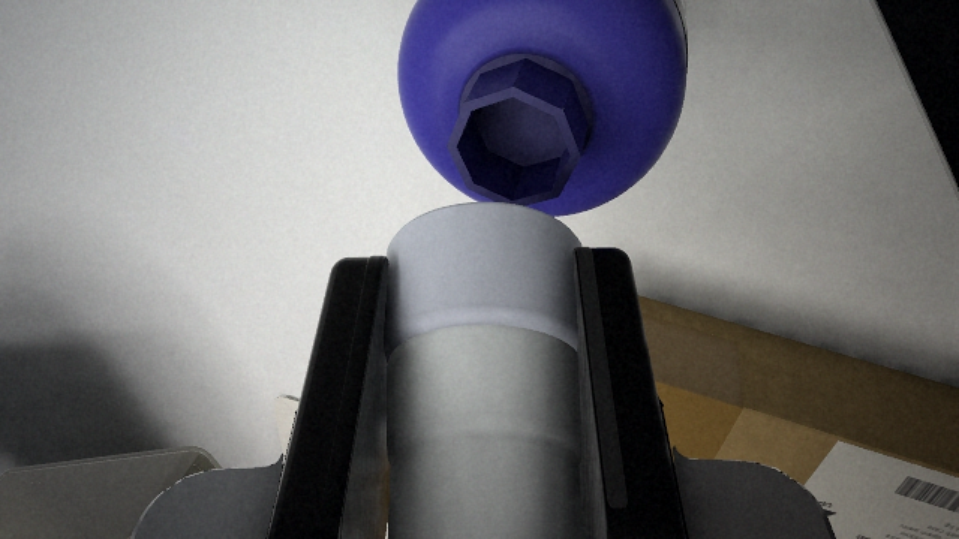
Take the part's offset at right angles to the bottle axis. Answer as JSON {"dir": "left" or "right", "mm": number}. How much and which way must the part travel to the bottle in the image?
{"dir": "left", "mm": 1}
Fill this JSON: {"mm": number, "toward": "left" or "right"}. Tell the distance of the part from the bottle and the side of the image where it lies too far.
{"mm": 1, "toward": "right"}
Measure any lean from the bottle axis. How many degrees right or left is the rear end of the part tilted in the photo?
17° right.
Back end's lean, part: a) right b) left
a
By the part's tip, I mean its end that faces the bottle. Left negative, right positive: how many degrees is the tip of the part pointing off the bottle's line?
-17°
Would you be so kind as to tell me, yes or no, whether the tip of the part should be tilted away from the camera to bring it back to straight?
Yes
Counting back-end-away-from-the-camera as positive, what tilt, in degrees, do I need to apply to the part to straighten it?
-19 degrees
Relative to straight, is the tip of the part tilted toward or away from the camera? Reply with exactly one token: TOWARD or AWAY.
TOWARD
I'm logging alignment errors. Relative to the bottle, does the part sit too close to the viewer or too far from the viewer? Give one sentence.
It sits too far from the viewer.
